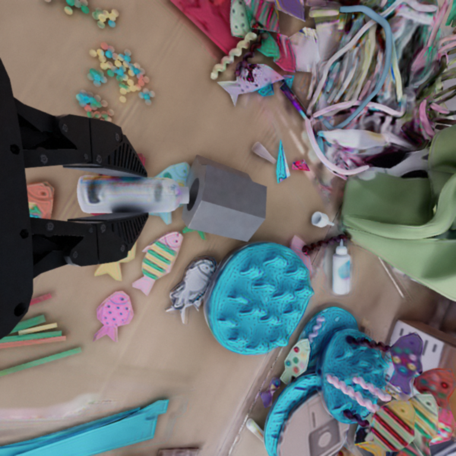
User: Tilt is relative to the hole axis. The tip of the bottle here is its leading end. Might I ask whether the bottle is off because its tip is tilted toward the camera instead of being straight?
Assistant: Yes
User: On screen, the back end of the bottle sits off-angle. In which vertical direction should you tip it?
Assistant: Up
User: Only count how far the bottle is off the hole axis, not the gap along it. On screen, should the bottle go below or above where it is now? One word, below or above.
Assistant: above
